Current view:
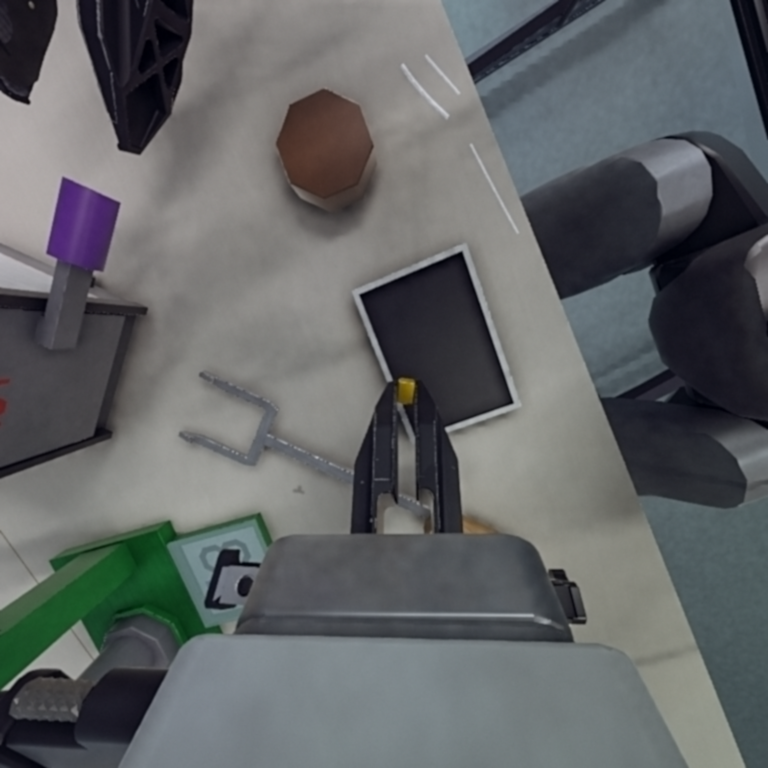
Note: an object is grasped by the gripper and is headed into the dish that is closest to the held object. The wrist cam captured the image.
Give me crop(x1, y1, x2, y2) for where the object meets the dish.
crop(240, 150, 630, 540)
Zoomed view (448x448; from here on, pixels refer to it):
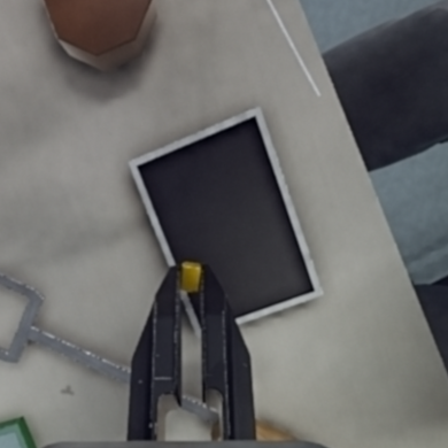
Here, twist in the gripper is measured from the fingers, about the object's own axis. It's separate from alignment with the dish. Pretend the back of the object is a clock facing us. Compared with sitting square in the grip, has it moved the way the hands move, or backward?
It has moved the way the hands move, 9°.
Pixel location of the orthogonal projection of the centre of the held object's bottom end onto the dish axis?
[232, 232]
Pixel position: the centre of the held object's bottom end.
[190, 275]
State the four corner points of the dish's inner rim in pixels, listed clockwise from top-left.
[135, 165], [255, 114], [316, 291], [200, 332]
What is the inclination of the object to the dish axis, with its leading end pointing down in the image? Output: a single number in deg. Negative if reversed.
-1
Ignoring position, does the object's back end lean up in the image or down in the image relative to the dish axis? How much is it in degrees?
1° down
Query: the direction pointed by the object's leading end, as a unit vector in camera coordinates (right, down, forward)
[0.08, -0.19, 0.98]
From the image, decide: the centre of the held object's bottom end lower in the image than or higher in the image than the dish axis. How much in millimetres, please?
18 mm lower
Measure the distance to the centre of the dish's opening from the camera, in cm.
17.0 cm
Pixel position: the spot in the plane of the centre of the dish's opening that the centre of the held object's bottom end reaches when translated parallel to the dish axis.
[190, 267]
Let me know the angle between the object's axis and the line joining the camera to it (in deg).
12
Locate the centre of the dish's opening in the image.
[226, 229]
